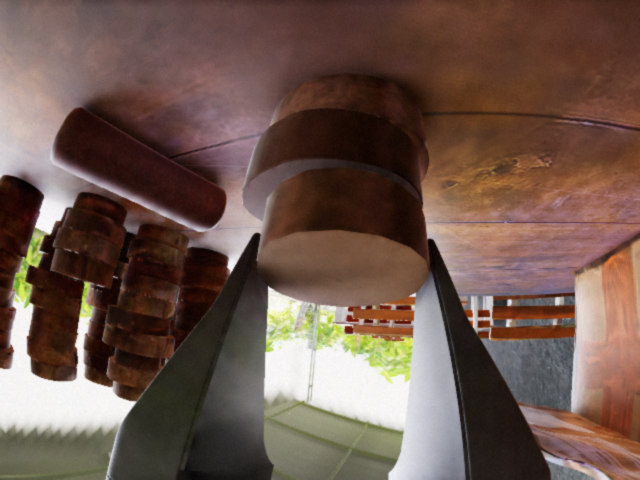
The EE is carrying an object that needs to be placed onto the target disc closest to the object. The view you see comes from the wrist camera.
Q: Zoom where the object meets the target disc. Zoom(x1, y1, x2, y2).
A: zoom(150, 10, 540, 400)
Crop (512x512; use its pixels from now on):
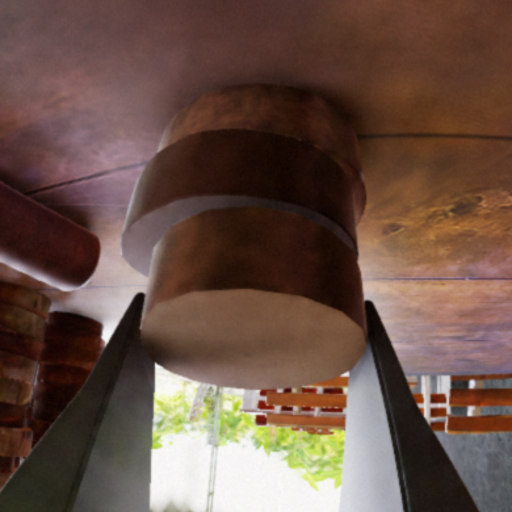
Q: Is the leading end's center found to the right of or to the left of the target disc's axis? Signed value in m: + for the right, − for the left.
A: 0.0034
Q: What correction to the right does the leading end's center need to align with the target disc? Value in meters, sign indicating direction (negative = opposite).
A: -0.0034
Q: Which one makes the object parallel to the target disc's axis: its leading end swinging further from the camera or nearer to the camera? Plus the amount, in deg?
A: nearer, 10 deg
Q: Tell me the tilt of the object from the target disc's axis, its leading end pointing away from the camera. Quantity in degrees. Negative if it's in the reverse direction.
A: 10
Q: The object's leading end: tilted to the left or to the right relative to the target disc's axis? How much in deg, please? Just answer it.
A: left, 1 deg
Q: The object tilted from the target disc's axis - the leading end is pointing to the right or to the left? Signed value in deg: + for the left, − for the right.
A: 1
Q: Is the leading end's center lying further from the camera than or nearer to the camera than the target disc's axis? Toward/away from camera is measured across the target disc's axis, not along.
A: nearer
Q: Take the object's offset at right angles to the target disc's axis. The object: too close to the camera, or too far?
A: Too close
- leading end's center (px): [254, 284]
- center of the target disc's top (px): [242, 267]
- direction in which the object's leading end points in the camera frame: [0.08, -0.87, 0.48]
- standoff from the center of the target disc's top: 0.0071 m
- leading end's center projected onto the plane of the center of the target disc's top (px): [256, 258]
